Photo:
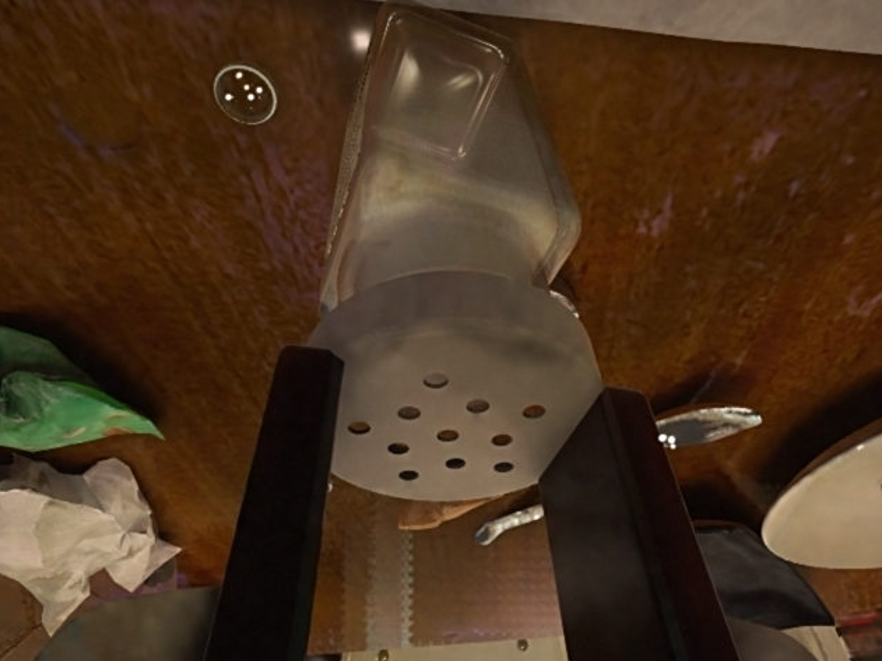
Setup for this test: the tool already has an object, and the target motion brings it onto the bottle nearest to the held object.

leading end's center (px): (448, 378)
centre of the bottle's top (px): (446, 352)
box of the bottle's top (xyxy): [331, 265, 561, 417]
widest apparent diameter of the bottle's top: 230 px
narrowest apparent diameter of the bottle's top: 152 px
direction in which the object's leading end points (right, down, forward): [-0.03, -0.71, 0.70]
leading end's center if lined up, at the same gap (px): (450, 409)
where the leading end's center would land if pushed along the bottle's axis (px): (444, 319)

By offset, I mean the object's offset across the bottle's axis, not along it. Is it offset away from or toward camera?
Toward

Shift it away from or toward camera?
Away
